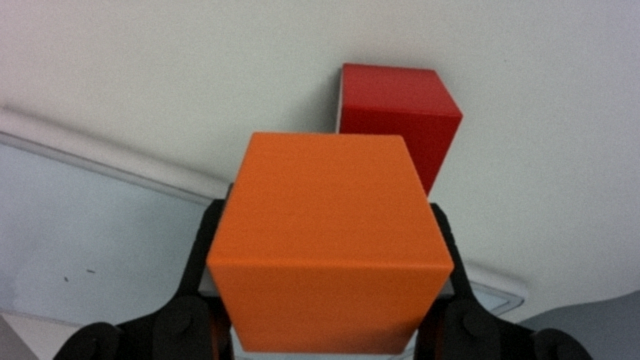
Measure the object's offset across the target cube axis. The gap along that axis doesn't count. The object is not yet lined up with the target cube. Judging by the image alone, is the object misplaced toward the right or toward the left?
Toward the left

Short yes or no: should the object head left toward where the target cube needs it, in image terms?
No

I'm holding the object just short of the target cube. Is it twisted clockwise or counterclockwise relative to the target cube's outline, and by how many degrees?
Counterclockwise, 1.6 degrees.

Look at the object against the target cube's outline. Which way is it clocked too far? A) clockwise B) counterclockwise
B

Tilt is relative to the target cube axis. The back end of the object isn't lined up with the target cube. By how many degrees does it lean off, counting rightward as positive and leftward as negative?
+3.6°

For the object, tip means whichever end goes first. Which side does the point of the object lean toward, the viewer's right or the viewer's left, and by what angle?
The viewer's left, 3.6°

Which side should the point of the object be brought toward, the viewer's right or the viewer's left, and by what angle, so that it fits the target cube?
The viewer's right, 3.6°

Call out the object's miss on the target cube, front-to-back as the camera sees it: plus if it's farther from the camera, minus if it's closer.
-8.8 mm

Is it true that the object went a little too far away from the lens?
No

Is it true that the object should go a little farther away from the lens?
Yes
